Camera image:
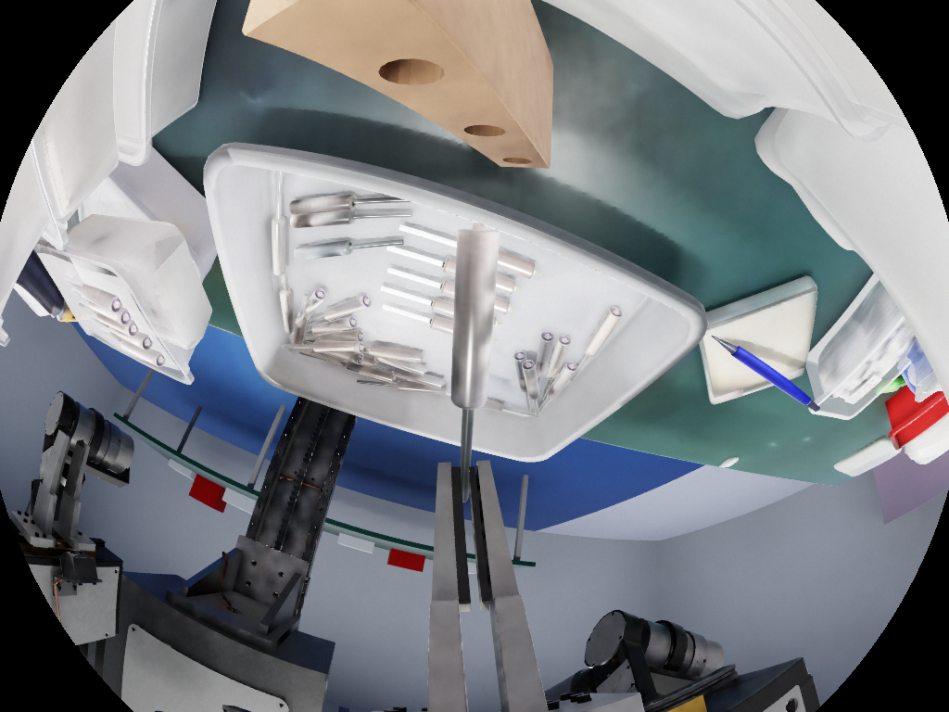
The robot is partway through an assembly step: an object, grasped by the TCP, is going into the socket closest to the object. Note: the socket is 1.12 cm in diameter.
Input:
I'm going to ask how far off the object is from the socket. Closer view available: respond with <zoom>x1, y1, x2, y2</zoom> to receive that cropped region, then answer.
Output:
<zoom>290, 0, 620, 330</zoom>
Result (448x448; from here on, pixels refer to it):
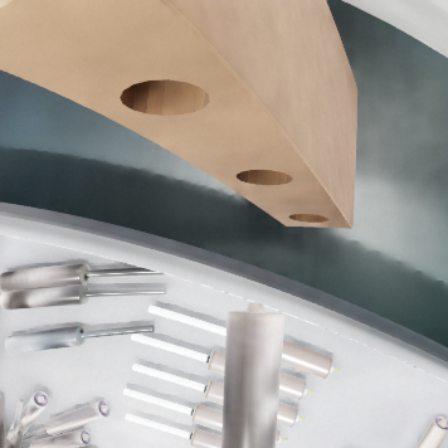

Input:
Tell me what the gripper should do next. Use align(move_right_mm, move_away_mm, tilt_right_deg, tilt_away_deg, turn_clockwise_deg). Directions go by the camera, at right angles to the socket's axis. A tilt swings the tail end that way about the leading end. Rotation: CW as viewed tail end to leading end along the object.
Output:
align(0.2, 8.8, 0, -1, 0)

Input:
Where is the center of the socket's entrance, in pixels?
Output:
(264, 177)

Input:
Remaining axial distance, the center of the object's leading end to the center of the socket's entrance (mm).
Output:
26.5 mm

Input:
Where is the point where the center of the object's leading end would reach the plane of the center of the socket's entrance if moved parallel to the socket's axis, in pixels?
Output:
(264, 164)

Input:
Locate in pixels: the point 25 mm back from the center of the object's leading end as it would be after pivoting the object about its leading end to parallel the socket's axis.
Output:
(249, 433)
